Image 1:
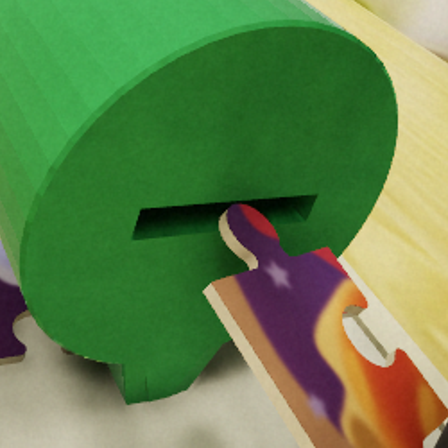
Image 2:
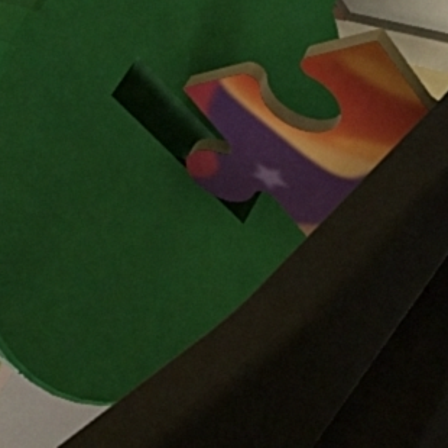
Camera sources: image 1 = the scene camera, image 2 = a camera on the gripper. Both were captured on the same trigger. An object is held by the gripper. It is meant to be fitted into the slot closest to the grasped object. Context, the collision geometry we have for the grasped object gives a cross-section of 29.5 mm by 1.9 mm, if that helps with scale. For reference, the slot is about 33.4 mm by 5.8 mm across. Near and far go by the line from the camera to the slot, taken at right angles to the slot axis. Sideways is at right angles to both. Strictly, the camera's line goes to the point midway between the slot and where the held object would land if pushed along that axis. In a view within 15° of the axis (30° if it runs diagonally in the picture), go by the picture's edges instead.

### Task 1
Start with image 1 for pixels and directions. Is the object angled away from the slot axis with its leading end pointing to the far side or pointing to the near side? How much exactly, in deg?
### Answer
20° to the near side
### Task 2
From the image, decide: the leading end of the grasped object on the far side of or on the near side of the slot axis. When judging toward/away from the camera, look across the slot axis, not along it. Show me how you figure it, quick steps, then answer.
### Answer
Image 1: leading end at (231, 207), slot at (231, 215)
Image 2: leading end at (197, 174), slot at (194, 145)
Let g be the gap along the axis, d the offset away from image 1's camera, and s the offset to the right in image 1
s ≈ 0.8 mm
In image 1 it looks -0.9 mm out along the axis: 0.79 g + 0.61 d = -0.9
In image 2 it looks 1.7 mm out along the axis: 0.72 g - 0.33 d - 0.61 s = 1.7
Solving: g = 1.5 mm, d = -3.4 mm
=> Near side
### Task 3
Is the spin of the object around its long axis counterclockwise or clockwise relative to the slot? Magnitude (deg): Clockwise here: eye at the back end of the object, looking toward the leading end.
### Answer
11° clockwise
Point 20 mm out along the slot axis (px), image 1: (304, 309)
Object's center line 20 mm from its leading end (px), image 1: (310, 322)
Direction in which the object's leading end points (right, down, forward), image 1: [-0.52, -0.74, 0.42]
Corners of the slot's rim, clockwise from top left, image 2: (137, 55), (263, 187), (243, 224), (110, 95)
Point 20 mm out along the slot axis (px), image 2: (308, 184)
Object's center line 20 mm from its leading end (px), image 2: (312, 155)
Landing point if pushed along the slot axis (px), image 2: (189, 171)
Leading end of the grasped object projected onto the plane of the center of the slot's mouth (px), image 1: (227, 201)
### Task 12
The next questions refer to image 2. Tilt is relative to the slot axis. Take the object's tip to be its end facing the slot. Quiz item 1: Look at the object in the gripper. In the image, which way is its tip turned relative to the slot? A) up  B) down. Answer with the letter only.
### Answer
B
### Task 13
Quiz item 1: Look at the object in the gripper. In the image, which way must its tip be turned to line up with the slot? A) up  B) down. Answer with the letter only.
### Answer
A
